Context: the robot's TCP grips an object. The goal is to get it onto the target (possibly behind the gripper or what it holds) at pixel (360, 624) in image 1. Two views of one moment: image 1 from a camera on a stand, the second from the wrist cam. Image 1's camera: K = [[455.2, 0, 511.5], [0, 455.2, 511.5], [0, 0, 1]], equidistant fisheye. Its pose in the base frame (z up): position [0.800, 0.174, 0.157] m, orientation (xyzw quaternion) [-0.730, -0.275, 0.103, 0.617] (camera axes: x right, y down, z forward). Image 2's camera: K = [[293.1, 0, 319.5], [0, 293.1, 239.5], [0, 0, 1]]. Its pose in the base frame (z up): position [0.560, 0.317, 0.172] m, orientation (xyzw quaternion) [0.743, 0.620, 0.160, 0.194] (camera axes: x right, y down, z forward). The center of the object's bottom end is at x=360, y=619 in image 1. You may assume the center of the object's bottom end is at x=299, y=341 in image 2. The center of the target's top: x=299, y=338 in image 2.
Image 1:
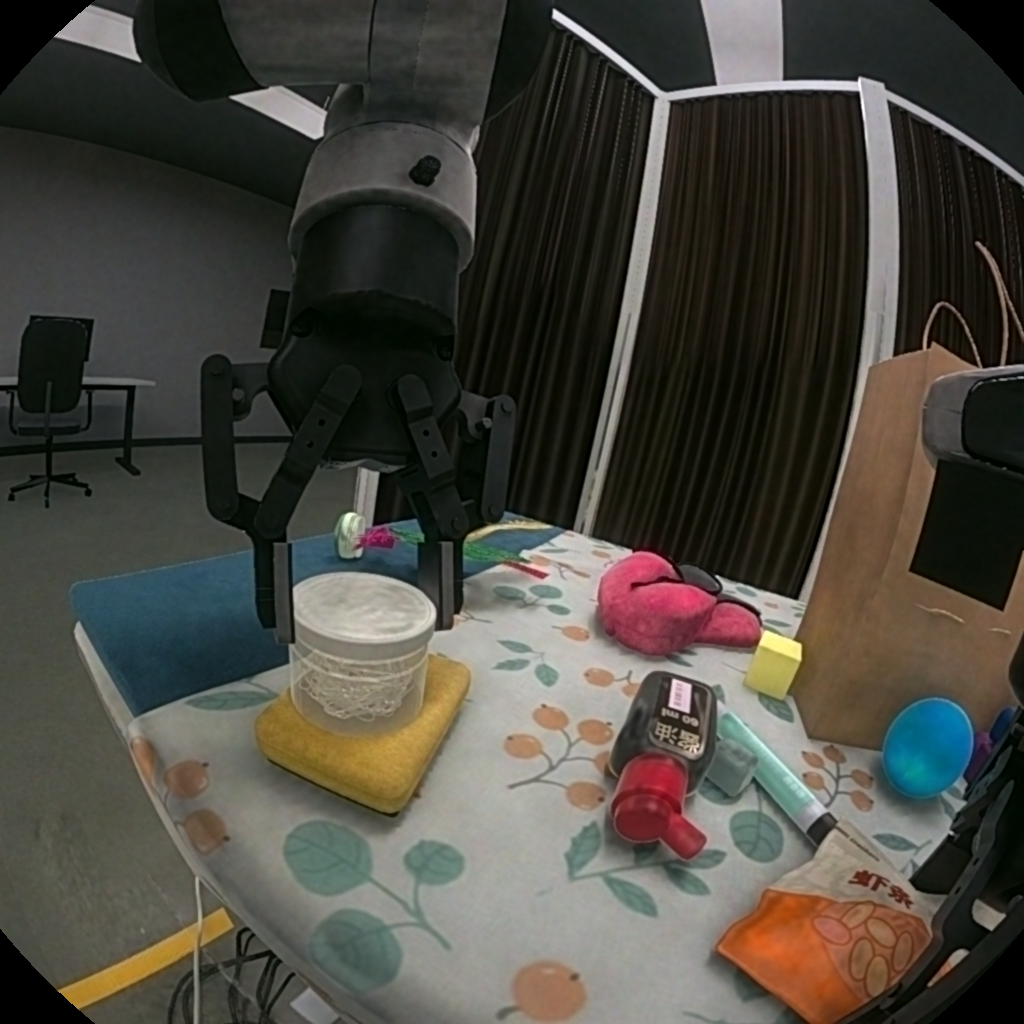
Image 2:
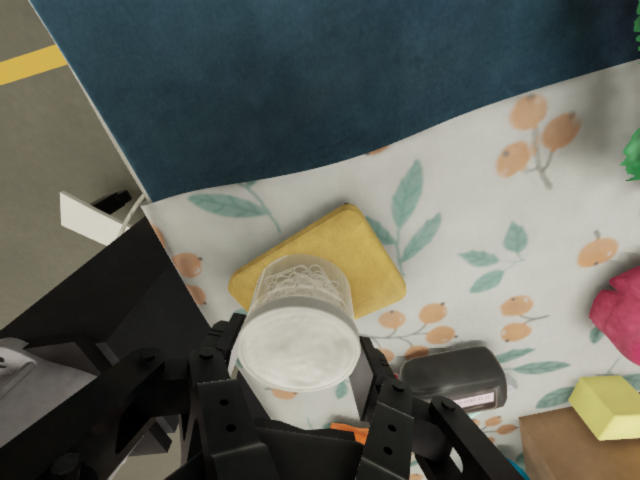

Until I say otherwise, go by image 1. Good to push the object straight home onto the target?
Yes. It's lined up and straight, so guide it straight on.
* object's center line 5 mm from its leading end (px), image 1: x=361, y=608
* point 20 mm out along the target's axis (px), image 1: x=363, y=580
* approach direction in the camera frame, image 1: [-0.19, 0.96, 0.22]
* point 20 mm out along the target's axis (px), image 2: x=297, y=371
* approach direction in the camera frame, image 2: [0.00, -0.49, 0.87]
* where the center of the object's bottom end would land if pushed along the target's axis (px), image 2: x=300, y=338
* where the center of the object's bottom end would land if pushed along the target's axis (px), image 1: x=360, y=624
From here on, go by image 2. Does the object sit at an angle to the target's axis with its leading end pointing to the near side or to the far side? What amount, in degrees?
0.1° to the near side
